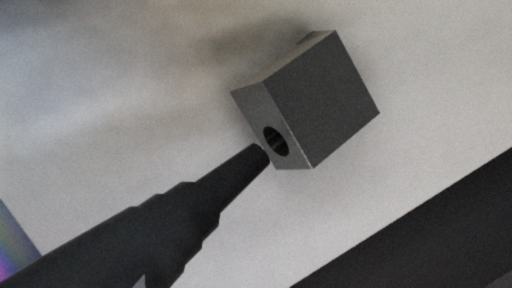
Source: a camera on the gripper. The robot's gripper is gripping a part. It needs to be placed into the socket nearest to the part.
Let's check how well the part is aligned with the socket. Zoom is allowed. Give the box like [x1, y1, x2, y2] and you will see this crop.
[170, 80, 310, 220]
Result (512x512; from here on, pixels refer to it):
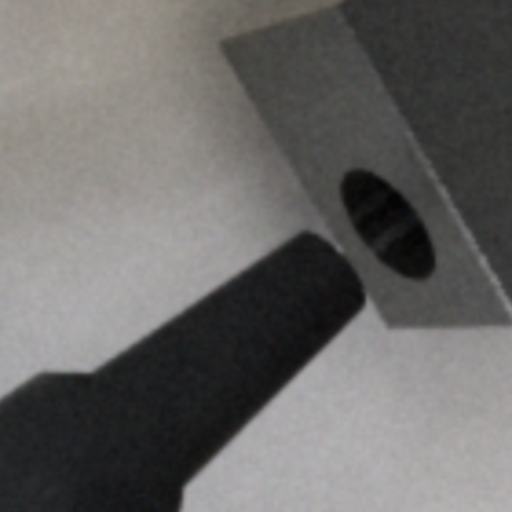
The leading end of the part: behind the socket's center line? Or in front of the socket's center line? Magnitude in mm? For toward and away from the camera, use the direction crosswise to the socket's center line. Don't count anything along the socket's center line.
1.8 mm in front
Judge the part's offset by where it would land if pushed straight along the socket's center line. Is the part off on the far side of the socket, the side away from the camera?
No
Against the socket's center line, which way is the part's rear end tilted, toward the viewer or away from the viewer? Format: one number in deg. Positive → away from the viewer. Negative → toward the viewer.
0
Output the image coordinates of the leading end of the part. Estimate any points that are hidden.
(330, 271)
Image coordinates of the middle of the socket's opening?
(387, 225)
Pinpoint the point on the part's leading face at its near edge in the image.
(347, 258)
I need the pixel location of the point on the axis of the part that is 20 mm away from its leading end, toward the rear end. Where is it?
(181, 392)
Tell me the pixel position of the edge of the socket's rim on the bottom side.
(428, 277)
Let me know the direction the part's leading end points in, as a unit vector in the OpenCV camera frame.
[0.71, -0.56, 0.42]
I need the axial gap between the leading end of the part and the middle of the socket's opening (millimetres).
9.1
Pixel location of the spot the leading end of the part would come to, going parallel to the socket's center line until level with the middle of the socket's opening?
(394, 221)
